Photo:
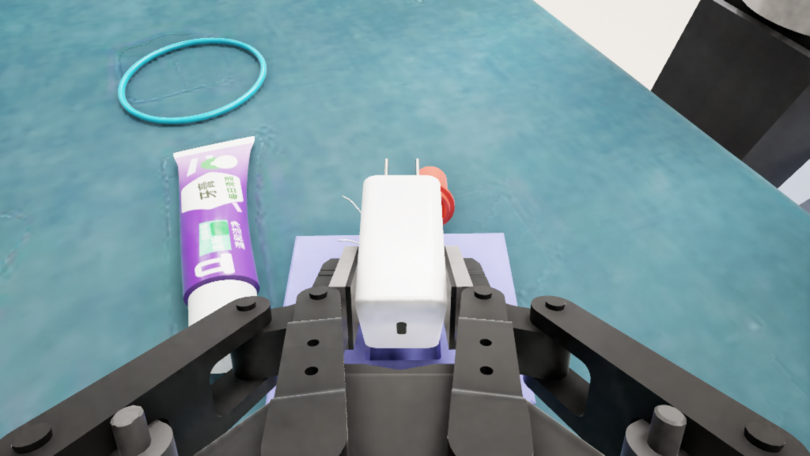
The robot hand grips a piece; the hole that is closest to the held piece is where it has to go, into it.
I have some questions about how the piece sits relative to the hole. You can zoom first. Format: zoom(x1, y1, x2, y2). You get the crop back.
zoom(280, 140, 530, 390)
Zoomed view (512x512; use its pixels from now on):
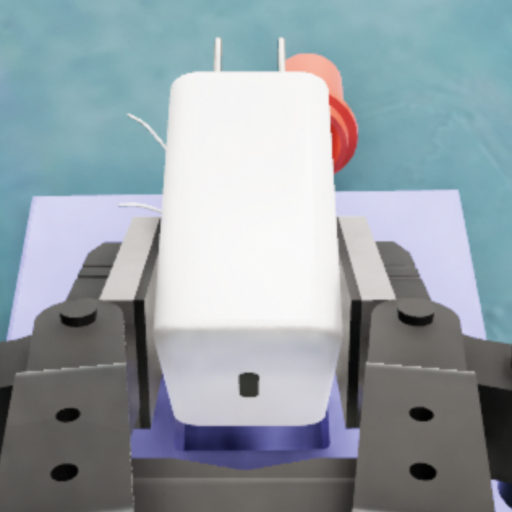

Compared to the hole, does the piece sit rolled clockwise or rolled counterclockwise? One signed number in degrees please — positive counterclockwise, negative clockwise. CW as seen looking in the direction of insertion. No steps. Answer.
-0.6

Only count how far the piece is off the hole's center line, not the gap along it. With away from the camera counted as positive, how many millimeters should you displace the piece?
-2.7 mm

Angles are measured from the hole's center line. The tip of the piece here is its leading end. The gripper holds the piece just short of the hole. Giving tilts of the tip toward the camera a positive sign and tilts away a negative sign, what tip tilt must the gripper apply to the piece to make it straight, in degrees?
+3.3°

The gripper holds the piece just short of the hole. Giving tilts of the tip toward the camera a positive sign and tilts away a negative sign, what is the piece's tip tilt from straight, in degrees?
-3.3°
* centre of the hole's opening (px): (251, 330)
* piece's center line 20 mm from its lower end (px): (249, 267)
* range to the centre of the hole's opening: 18.4 cm
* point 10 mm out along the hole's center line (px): (250, 309)
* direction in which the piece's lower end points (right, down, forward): [0.00, 0.55, 0.84]
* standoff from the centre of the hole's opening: 4.5 mm
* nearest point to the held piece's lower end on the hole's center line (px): (250, 321)
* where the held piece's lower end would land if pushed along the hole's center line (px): (250, 319)
